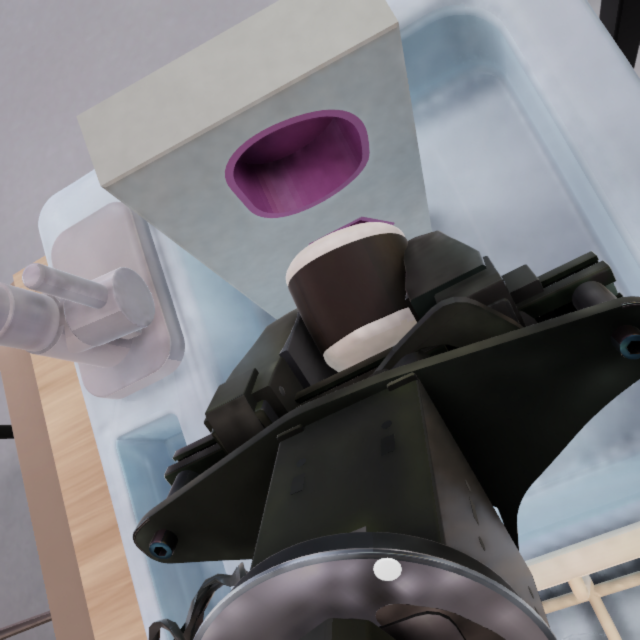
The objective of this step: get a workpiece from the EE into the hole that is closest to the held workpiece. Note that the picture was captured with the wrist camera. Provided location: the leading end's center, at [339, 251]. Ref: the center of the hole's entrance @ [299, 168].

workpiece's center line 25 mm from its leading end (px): [376, 330]
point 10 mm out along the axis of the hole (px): [312, 195]
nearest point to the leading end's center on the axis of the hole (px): [340, 253]
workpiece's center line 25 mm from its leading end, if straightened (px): [376, 329]
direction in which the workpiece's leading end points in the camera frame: [-0.39, -0.87, 0.29]
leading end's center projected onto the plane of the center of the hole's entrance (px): [297, 165]

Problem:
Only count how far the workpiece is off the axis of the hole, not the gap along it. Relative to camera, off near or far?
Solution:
Near

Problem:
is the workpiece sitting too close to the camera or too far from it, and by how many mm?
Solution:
too close to the camera, 2 mm

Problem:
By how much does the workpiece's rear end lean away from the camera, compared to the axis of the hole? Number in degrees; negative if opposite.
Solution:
1

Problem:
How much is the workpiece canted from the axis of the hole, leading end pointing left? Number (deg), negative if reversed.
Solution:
0
